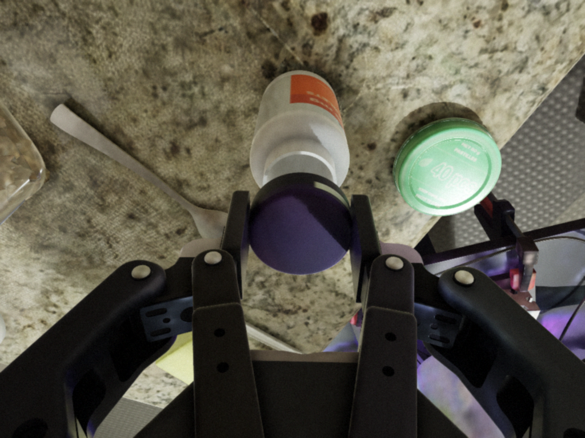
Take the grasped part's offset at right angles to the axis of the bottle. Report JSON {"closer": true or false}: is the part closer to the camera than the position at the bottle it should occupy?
{"closer": true}
